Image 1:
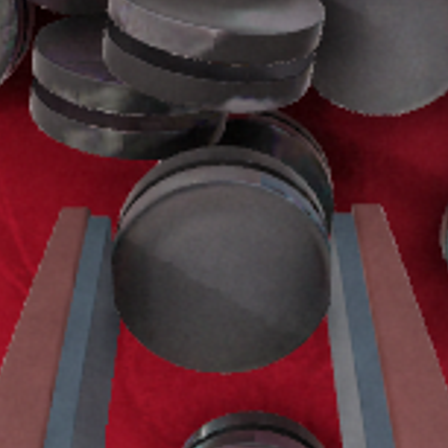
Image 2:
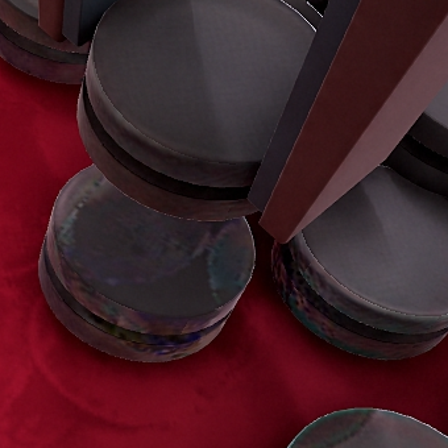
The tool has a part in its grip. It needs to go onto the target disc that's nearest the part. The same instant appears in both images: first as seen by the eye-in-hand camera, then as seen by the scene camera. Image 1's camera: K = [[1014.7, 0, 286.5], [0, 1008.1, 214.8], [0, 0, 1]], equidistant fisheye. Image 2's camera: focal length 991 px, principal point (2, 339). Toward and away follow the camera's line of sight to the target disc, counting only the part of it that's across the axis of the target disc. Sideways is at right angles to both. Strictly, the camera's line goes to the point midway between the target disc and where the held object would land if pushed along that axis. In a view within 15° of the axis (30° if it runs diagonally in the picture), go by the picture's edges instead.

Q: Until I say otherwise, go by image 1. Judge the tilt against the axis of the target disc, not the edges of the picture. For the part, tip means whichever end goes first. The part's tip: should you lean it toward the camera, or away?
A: away
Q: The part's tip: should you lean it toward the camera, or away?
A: away
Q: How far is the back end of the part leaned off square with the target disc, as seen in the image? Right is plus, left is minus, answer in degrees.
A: 4°
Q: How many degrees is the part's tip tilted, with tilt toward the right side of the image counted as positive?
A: -4°
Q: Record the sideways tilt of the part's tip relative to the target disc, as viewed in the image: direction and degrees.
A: Left, 4°
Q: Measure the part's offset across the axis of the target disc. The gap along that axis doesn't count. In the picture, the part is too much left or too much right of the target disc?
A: Too much left
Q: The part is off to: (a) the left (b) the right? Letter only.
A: a
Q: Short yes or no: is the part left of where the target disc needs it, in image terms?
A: Yes
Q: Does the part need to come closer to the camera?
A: No.
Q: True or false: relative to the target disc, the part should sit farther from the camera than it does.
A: True
